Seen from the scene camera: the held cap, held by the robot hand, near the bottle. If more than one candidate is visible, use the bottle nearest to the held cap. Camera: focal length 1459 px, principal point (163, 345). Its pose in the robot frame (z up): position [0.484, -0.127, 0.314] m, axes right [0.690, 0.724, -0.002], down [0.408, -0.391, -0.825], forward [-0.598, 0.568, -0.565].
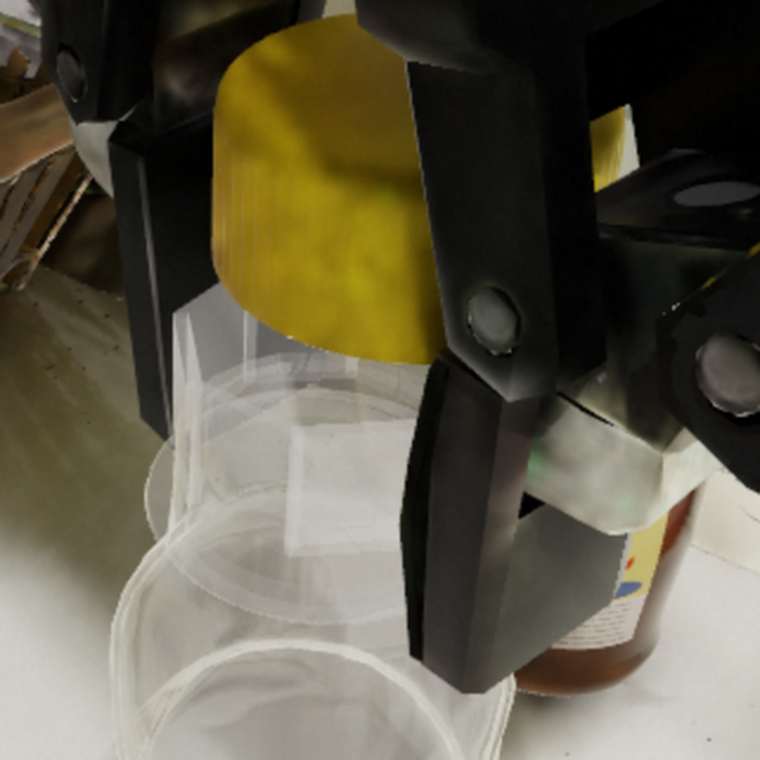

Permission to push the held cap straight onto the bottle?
Not yet. Shift the held cap 5.8 mm left and 6.9 mm to the near side. Then guide it straight on.
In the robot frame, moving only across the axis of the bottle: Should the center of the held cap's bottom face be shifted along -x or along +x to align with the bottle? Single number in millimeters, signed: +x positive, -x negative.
-0.4
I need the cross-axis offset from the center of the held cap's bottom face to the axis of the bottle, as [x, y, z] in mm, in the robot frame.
[-0.4, -9.0, 0.0]
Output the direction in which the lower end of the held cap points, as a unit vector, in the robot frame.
[0.00, 0.03, -1.00]
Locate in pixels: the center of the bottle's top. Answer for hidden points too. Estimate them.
(331, 338)
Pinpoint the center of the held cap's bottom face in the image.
(404, 254)
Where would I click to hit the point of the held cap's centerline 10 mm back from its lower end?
(412, 156)
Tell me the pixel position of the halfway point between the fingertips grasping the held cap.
(360, 514)
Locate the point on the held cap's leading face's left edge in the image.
(213, 242)
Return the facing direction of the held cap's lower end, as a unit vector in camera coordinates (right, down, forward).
[0.03, 0.81, 0.58]
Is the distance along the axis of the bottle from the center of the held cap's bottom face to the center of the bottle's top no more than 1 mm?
no
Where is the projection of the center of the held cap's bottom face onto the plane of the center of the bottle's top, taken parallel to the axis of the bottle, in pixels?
(399, 302)
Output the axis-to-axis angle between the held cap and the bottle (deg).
2
